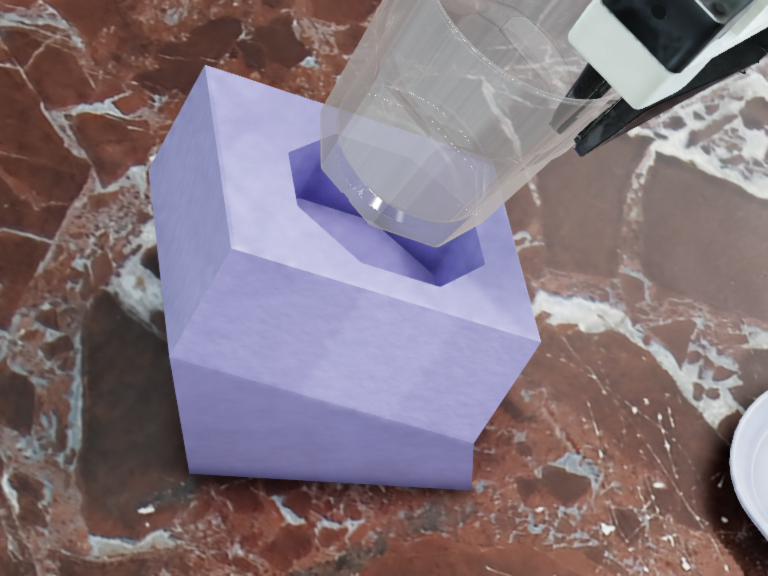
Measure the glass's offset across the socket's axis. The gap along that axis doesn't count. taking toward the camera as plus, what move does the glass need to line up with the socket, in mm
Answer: +13 mm
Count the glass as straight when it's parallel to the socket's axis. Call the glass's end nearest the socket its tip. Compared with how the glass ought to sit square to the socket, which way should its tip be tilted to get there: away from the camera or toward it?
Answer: Toward it
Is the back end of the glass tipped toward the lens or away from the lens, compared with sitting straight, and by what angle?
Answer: Toward the lens, 11°
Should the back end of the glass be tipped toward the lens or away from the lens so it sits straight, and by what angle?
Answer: Away from the lens, 11°
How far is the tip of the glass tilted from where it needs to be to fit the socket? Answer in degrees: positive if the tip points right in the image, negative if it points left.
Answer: -6°
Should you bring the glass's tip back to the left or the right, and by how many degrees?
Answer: The right, 6°
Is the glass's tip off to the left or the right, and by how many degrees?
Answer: The left, 6°
